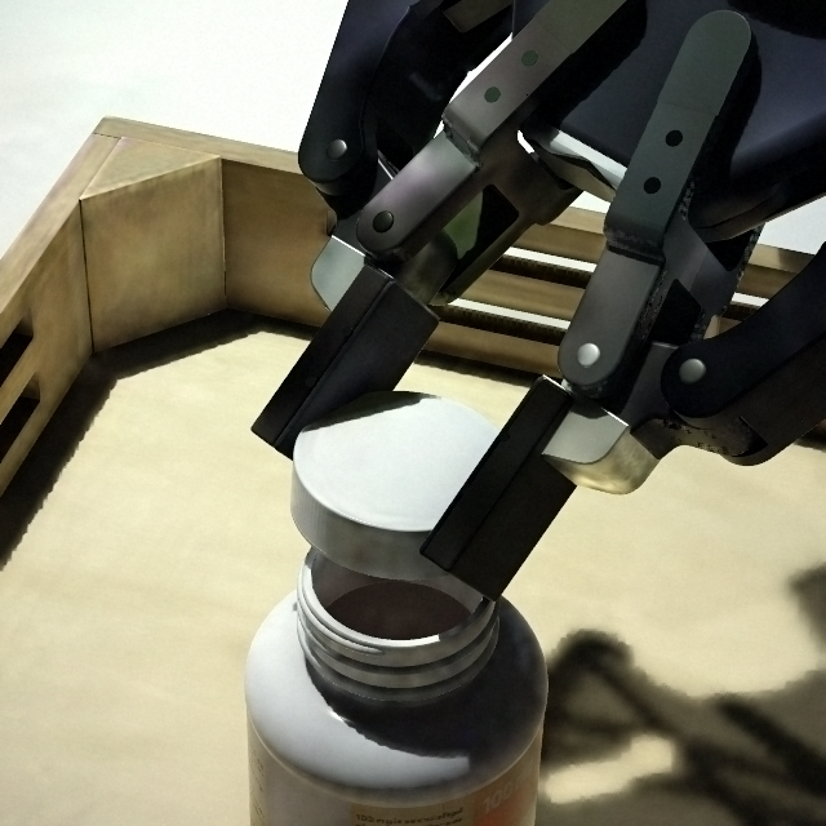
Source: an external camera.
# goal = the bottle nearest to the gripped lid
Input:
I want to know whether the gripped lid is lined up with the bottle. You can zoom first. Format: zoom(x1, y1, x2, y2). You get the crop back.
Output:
zoom(220, 350, 620, 750)
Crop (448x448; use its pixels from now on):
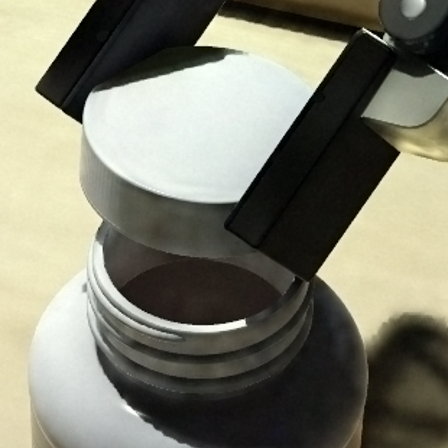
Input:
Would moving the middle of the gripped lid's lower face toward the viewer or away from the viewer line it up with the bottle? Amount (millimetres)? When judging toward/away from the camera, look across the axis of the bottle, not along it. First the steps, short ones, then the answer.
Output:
Leading end at (203, 175), bottle at (201, 252)
Gap along the axis ≈ 4.8 mm
Pushed straight on, it lands at (202, 196)
Its miss has a component of 55.7 px away from the viewer
Scale that way ≈ 4.43 px/mm
Offset = 55.7 / 4.43 = 12.6 mm
Answer: toward, 12.6 mm
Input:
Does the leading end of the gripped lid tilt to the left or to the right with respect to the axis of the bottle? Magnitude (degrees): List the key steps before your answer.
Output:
Leading end at (203, 175)
10 mm back along its center line: (207, 127)
If it were straight, that would be at (204, 130)
The difference has a component of 2.9 px to the right
At about 6.32 px/mm, that's 2.9 / 6.32 = 0.5 mm
Its top leans asin(0.5 / 10) = 3° that way, so its leading end points to the left
Answer: left, 3°
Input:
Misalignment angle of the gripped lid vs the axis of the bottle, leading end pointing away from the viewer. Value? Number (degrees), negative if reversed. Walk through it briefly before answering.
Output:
If it were straight, the gripped lid would be seen about 46° from end-on
It's seen about 50° from end-on
Its top leans 50 - 46 = 4° away from the viewer, so its leading end points toward the viewer
Answer: -4
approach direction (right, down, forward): [-0.02, 0.75, 0.66]
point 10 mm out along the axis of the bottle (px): (202, 207)
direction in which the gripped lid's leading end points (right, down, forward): [-0.07, 0.79, 0.61]
